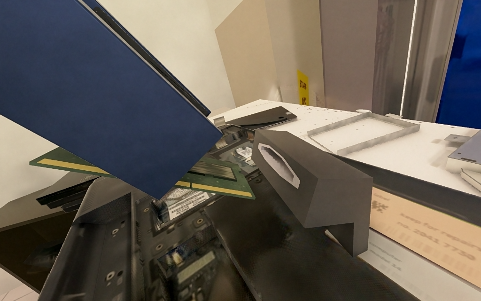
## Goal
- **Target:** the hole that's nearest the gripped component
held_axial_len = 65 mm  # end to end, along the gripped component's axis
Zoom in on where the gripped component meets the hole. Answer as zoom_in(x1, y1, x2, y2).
zoom_in(170, 100, 350, 280)
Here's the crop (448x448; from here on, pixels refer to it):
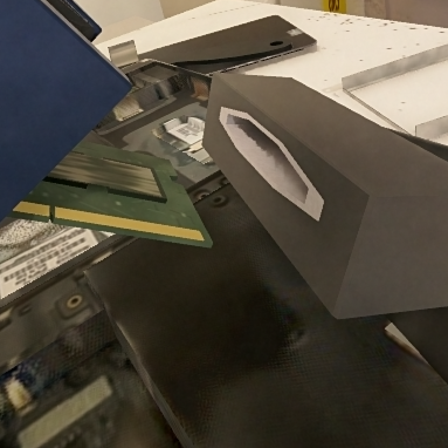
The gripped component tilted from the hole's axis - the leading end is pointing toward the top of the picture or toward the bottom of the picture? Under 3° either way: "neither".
down
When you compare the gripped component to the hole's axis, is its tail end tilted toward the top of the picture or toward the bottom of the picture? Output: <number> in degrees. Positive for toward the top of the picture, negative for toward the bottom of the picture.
+11
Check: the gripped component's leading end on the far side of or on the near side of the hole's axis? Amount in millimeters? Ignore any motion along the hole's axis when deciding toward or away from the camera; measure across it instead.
4.3 mm to the far side
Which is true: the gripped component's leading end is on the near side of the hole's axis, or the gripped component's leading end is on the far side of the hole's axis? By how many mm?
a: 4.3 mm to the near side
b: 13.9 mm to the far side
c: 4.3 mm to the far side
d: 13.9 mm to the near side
c
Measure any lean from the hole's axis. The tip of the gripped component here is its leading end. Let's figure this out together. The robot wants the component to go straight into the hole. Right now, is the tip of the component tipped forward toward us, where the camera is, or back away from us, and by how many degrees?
Back away from us, 5 degrees.
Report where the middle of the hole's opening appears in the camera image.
(259, 148)
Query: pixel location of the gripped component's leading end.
(186, 197)
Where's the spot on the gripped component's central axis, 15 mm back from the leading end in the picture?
(106, 181)
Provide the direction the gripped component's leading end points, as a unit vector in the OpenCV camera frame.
[0.91, 0.23, 0.34]
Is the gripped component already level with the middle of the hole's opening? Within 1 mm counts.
no
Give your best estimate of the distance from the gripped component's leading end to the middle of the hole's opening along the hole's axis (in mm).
12.7
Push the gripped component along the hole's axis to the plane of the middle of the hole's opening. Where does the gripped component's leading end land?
(250, 195)
